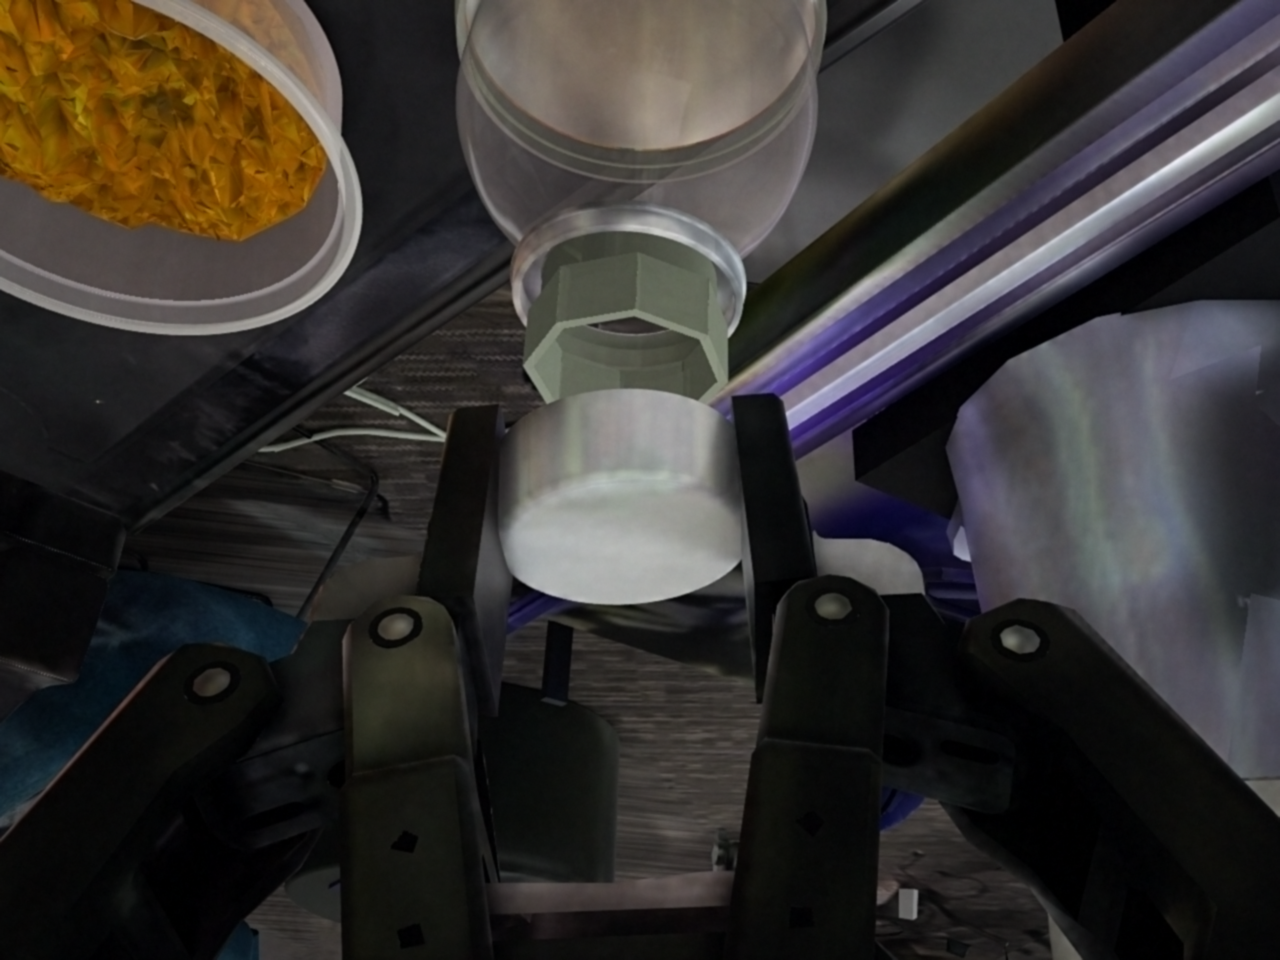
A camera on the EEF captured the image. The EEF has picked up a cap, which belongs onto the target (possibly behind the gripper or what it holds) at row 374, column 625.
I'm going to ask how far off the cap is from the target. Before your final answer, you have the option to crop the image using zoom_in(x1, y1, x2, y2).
zoom_in(440, 250, 820, 630)
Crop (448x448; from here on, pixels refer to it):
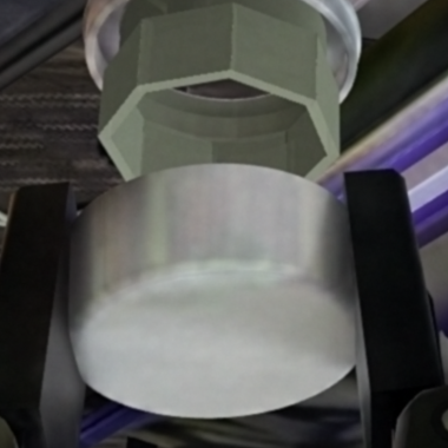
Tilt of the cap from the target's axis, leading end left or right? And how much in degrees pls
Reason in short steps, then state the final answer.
Leading end at (212, 250)
10 mm back along its center line: (216, 324)
If it were straight, that would be at (208, 324)
The difference has a component of 7.8 px right
At about 8.84 px/mm, that's 7.8 / 8.84 = 0.9 mm
Its tail end leans asin(0.9 / 10) = 5° that way, so its leading end points left
So: 5 deg left
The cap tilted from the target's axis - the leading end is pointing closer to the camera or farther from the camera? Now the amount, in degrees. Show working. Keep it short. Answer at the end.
If it were straight, the cap would be seen about 58° from end-on
It's seen about 57° from end-on
Its tail end leans 58 - 57 = 1° closer to the camera, so its leading end points farther from the camera
So: 1 deg farther
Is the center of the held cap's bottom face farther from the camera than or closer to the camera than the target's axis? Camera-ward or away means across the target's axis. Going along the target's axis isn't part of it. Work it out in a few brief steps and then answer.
Leading end at (212, 250), target at (219, 146)
Gap along the axis ≈ 13.8 mm
Pushed straight on, it lands at (217, 153)
Its miss has a component of 7.6 px farther from the camera
Scale that way ≈ 4.87 px/mm
Offset = 7.6 / 4.87 = 1.6 mm
So: farther
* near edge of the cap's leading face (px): (216, 161)
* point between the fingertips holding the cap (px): (214, 239)
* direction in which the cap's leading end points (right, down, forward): [-0.05, -0.85, 0.53]
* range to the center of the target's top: 18.3 cm
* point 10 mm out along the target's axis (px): (215, 215)
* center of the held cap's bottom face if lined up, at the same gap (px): (214, 243)
